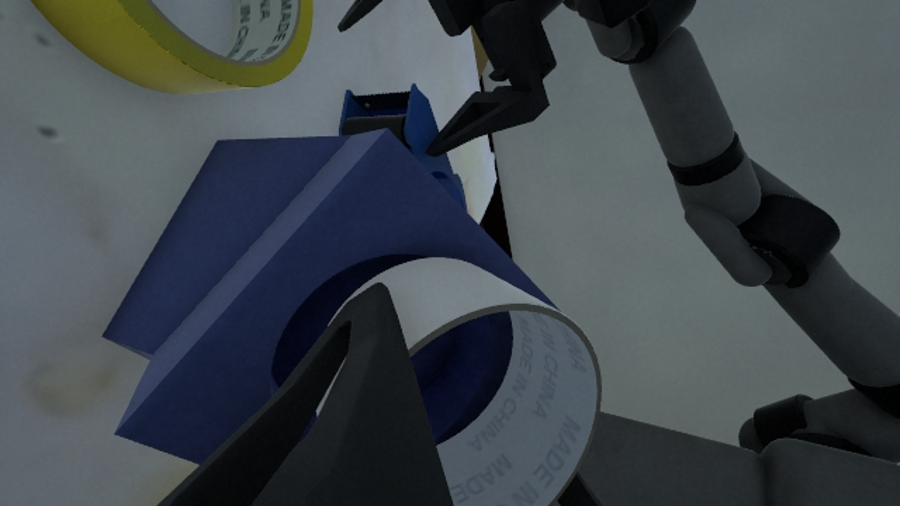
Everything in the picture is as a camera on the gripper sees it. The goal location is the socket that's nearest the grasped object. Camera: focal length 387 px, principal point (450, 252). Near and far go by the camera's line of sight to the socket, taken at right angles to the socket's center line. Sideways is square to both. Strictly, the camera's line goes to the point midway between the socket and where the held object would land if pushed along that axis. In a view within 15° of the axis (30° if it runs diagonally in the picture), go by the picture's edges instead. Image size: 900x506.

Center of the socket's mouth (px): (394, 364)
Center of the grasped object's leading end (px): (426, 362)
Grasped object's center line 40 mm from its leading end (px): (480, 431)
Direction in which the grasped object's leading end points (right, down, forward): [-0.42, -0.23, 0.87]
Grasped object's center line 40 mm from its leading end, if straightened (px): (483, 428)
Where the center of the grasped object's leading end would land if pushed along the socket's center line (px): (423, 358)

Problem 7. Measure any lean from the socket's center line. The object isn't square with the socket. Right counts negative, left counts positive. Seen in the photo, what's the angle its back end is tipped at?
2°

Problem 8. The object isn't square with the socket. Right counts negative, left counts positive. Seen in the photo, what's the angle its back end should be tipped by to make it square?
-2°

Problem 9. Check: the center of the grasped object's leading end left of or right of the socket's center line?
Right

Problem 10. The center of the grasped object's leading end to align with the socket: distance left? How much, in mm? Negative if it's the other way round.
9

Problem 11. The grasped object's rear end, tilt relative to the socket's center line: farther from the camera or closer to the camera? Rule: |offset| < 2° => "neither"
neither

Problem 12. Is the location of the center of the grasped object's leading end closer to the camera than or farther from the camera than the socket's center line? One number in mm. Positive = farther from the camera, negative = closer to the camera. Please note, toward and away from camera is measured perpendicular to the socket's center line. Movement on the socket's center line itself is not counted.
6

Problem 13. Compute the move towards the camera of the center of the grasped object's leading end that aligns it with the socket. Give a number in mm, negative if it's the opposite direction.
6
